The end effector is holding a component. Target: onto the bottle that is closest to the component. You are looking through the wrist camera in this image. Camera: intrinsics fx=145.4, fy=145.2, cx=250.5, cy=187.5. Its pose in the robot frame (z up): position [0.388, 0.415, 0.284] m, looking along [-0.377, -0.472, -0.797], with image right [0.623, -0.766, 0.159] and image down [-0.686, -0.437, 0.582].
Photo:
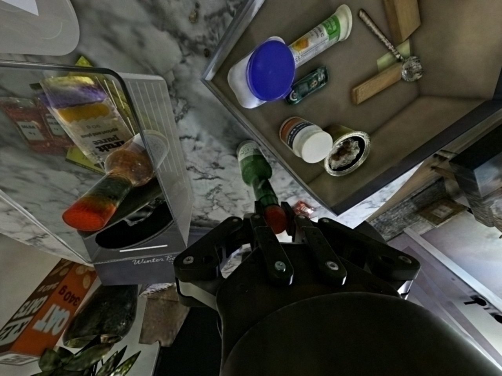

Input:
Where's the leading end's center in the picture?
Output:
[272, 216]

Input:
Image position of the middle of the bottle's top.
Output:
[270, 211]

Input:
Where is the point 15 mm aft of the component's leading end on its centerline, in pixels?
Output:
[275, 223]

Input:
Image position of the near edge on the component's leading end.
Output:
[268, 205]

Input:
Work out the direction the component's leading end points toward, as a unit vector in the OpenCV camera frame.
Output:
[-0.04, -0.30, 0.95]

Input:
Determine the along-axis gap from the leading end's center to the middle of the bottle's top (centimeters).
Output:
0.76 cm

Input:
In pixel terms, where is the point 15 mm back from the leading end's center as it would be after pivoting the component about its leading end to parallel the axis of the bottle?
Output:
[276, 227]

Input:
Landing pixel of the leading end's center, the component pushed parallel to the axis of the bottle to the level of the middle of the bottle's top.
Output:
[270, 211]

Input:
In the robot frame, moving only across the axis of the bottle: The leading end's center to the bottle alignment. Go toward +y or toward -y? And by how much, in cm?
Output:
-y, 0.02 cm

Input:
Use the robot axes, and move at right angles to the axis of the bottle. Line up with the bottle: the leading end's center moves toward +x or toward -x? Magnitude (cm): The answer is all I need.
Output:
+x, 0.02 cm

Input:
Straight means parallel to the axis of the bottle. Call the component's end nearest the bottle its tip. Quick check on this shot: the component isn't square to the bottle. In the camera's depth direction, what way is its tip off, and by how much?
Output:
Away from the camera, 19°

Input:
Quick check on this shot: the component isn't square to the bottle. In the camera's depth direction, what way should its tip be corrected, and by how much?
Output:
Toward the camera, 19°

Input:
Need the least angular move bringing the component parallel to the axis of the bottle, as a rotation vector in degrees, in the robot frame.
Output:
[17, -10, 0]

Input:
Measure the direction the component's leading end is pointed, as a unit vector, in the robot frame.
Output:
[-0.18, -0.28, -0.94]
